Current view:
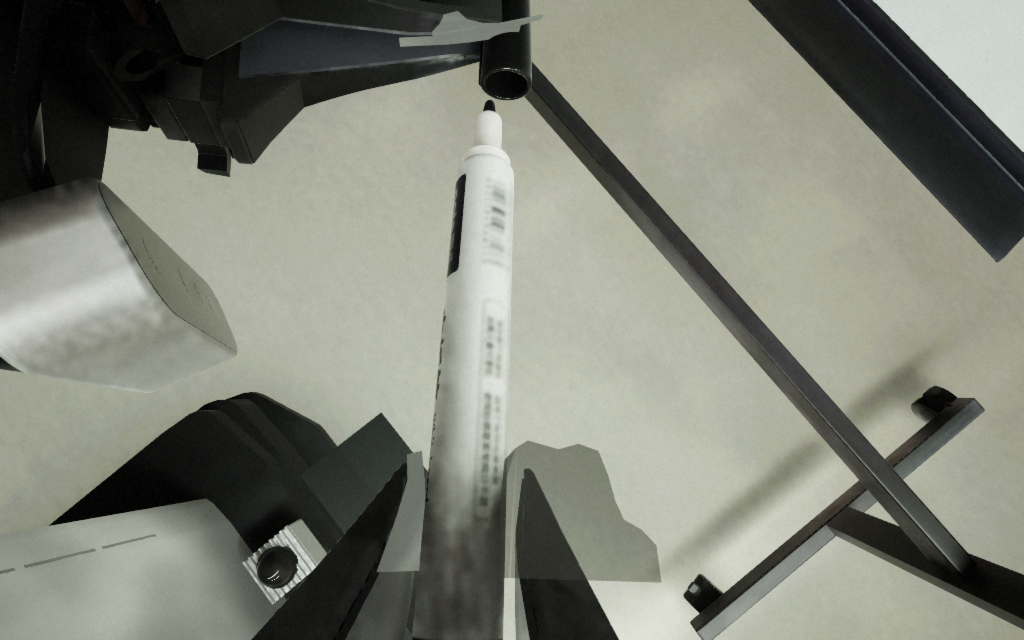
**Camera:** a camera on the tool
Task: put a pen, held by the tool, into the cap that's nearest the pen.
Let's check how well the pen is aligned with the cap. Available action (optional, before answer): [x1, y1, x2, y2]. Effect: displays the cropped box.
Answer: [390, 0, 570, 180]
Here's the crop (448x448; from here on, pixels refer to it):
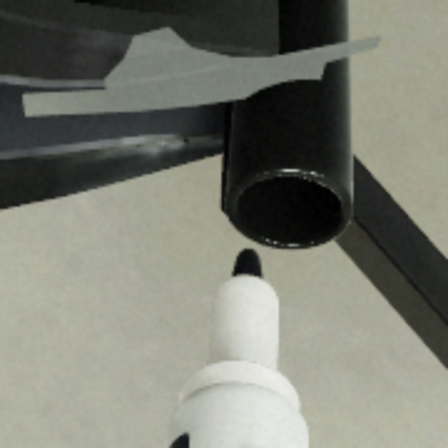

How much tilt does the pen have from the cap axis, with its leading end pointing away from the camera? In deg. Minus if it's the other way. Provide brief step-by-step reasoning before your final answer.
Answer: If it were straight, the pen would be seen about 57° from end-on
It's seen about 41° from end-on
Its back end leans 57 - 41 = 16° towards the camera, so its leading end points away from the camera
Answer: 16

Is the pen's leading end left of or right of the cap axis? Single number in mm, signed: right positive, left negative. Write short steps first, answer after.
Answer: Leading end at (248, 251), cap at (289, 212)
Gap along the axis ≈ 2.3 mm
Pushed straight in, it lands at (249, 233)
Its miss has a component of 38.8 px left
Scale that way ≈ 8.87 px/mm
Offset = 38.8 / 8.87 = 4.4 mm
Answer: -4.4

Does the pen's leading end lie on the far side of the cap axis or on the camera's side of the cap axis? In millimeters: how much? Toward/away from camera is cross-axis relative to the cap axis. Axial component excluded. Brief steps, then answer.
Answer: Leading end at (248, 251), cap at (289, 212)
Gap along the axis ≈ 2.3 mm
Pushed straight in, it lands at (249, 233)
Its miss has a component of 22.2 px away from the camera
Scale that way ≈ 5.46 px/mm
Offset = 22.2 / 5.46 = 4.1 mm
Answer: Far side, 4.1 mm

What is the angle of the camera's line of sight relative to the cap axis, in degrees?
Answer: 55°

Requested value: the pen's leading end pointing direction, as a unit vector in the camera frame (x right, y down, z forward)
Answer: [0.02, -0.90, 0.44]

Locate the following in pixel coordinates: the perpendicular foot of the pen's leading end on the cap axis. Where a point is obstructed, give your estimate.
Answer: (288, 231)
